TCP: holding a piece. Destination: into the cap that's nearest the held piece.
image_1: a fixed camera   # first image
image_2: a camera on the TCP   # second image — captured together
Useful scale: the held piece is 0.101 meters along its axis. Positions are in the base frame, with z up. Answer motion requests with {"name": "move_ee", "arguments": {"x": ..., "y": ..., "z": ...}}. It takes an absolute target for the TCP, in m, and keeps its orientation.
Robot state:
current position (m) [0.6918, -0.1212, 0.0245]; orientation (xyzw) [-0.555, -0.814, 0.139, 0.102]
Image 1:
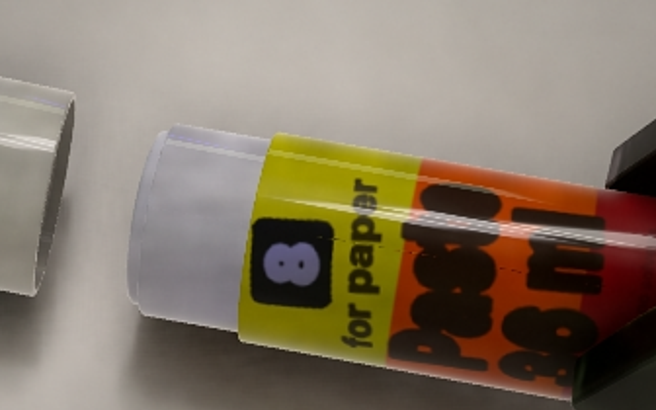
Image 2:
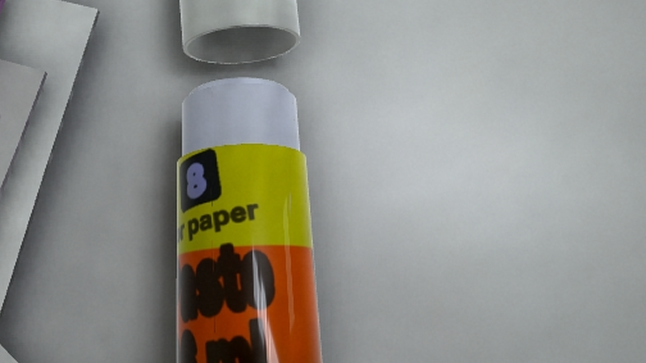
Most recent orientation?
[-0.555, -0.814, 0.139, 0.102]
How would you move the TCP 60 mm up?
{"name": "move_ee", "arguments": {"x": 0.6918, "y": -0.1212, "z": 0.0845}}
